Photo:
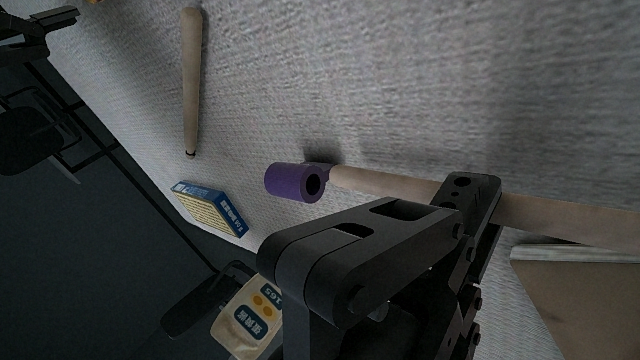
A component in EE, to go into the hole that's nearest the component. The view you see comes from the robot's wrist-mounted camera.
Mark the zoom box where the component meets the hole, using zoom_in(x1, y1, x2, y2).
zoom_in(270, 100, 400, 230)
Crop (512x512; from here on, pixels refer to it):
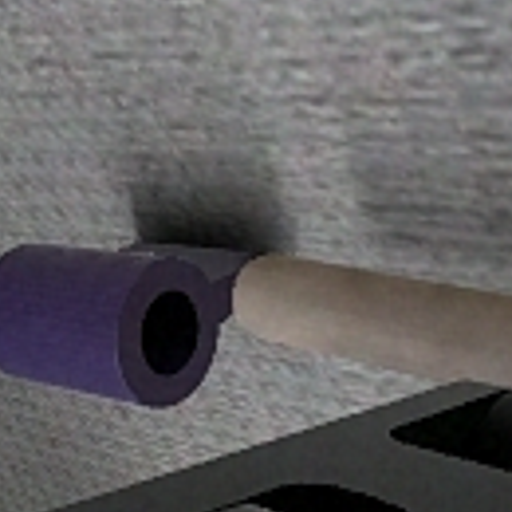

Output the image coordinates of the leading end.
(251, 292)

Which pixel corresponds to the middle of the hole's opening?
(170, 333)

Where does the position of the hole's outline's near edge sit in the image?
(140, 329)

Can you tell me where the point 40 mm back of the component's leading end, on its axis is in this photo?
(443, 327)

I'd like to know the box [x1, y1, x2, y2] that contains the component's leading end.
[226, 257, 275, 327]

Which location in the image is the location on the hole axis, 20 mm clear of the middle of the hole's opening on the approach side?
(252, 346)

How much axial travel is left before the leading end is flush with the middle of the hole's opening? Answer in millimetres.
19.9 mm

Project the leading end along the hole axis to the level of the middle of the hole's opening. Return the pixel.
(169, 282)

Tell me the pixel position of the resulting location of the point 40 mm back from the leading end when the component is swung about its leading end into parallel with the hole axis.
(455, 316)

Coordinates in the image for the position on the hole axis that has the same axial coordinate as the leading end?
(252, 346)

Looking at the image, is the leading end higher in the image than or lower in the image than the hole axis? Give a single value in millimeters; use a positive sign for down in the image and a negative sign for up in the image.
-9.4

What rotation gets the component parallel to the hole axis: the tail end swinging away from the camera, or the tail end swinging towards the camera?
away

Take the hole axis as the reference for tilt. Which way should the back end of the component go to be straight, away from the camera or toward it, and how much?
Away from the camera, 4 degrees.

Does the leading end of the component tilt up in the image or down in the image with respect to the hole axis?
up

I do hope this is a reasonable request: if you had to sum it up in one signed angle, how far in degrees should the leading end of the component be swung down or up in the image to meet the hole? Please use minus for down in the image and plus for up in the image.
-3°

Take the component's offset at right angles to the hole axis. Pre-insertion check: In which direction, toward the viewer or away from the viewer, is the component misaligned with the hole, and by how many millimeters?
Toward the viewer, 2.4 mm

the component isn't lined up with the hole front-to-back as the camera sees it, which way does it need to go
back, away from the camera
